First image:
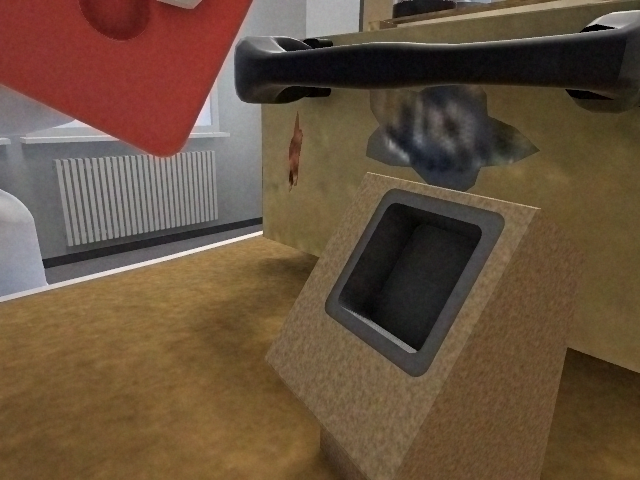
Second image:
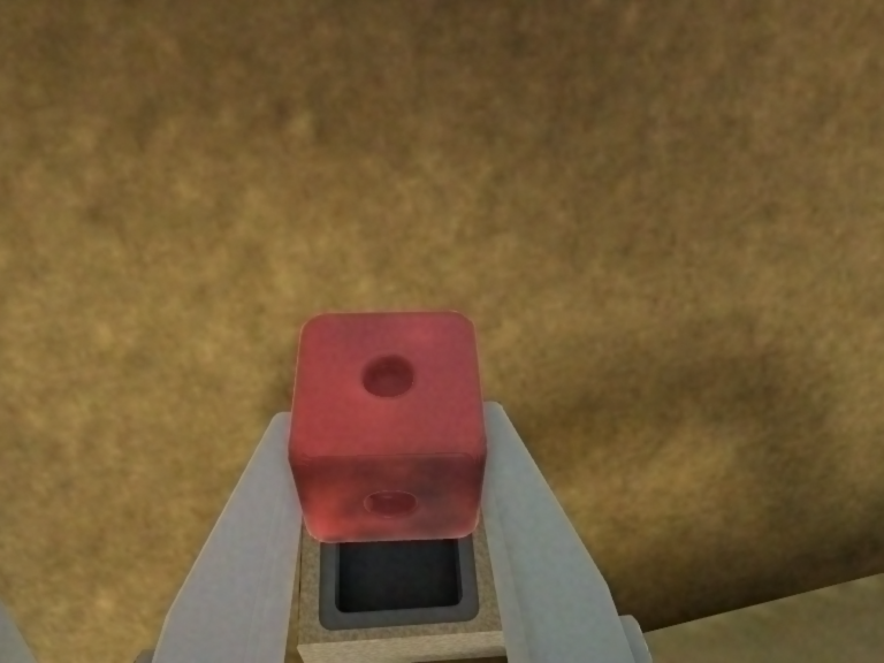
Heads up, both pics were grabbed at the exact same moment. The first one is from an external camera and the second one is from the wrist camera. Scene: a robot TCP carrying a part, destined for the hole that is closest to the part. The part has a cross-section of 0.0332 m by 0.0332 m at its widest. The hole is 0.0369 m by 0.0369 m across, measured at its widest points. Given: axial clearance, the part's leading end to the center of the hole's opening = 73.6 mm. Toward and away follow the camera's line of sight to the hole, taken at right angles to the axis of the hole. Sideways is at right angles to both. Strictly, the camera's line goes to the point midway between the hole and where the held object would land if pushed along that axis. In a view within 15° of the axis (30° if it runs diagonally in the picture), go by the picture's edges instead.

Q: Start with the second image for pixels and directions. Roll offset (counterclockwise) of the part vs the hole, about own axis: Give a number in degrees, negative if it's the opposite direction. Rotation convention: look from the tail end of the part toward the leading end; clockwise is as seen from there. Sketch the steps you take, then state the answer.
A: Across its leading end, its midline runs from (315, 473) to (470, 468)
Matched to the hole, that would run from (315, 475) to (469, 466)
So it's rolled about 2° clockwise
So: -2
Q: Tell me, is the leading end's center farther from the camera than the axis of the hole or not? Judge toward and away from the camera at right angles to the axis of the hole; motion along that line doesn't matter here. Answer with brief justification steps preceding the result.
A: The second image: leading end at (393, 471), hole at (397, 546)
The first image: leading end at (194, 74), hole at (402, 269)
Let g be the gap along the axis, d the offset away from the second image's camera, and s the offset to the right in the second image
s ≈ -0.4 mm
In the second image it looks 15.2 mm out along the axis: 0.34 g + 0.94 d = 15.2
In the first image it looks 51.2 mm out along the axis: 0.69 g - 0.06 d + 0.72 s = 51.2
Solving: g = 73.7 mm, d = -10.5 mm
So: No
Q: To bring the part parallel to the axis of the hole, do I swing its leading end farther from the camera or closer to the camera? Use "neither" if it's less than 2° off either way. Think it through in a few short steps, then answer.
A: If it were straight, the part would be seen about 26° from end-on
It's seen about 30° from end-on
Its tail end leans 30 - 26 = 4° farther from the camera, so its leading end points closer to the camera
So: Farther
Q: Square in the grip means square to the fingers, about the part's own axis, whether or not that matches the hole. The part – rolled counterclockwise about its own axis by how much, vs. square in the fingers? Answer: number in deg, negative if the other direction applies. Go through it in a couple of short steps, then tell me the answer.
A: Across its leading end, its midline runs from (315, 473) to (470, 468)
Square in the fingers, that would run from (315, 475) to (469, 466)
So it's rolled about 2° clockwise
So: -2
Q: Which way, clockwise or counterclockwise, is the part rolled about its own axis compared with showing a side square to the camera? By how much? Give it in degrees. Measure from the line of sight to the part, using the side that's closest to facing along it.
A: 3° clockwise
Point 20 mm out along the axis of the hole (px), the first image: (355, 240)
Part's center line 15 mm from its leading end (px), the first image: (112, 23)
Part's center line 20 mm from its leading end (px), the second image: (390, 416)
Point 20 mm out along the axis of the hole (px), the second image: (396, 520)
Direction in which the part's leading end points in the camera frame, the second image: [-0.02, 0.66, 0.75]
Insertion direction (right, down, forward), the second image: [-0.04, 0.60, 0.80]
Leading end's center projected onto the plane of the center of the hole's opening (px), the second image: (396, 581)
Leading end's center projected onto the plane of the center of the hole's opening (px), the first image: (420, 237)
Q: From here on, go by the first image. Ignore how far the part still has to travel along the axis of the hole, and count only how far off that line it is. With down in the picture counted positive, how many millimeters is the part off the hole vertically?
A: -10.3 mm
